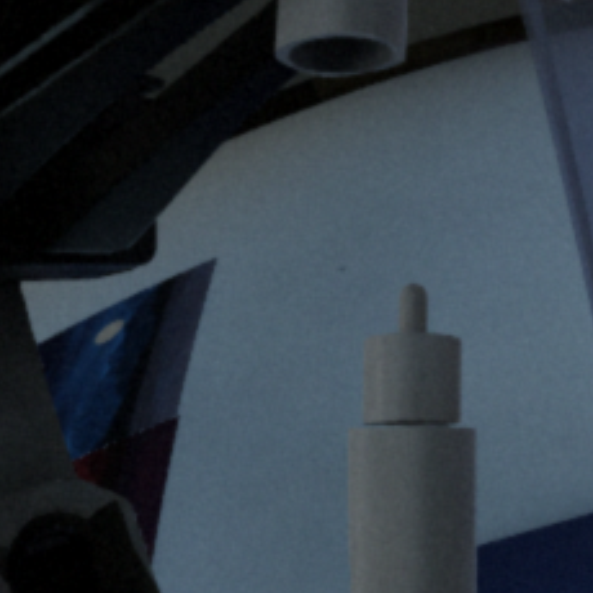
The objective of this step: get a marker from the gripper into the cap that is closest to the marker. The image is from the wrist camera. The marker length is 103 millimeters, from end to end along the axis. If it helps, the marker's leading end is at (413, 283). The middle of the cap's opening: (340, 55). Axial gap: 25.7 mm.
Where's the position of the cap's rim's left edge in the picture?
(287, 58)
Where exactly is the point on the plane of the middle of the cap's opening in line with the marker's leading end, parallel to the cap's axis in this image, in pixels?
(415, 60)
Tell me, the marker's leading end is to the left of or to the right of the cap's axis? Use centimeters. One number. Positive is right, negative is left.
0.79
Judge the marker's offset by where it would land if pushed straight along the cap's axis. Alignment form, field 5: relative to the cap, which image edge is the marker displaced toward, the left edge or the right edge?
Right edge
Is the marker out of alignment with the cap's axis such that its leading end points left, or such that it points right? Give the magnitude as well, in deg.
Right, 1 degree
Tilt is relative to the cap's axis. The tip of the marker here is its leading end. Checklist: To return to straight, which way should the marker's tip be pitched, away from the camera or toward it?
The tip should be pitched 10° toward the camera.
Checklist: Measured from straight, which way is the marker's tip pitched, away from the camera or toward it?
The tip is pitched 10° away from the camera.
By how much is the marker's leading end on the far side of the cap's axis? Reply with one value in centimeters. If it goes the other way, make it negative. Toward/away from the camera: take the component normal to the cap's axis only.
0.15
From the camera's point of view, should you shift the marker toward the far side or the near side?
The near side
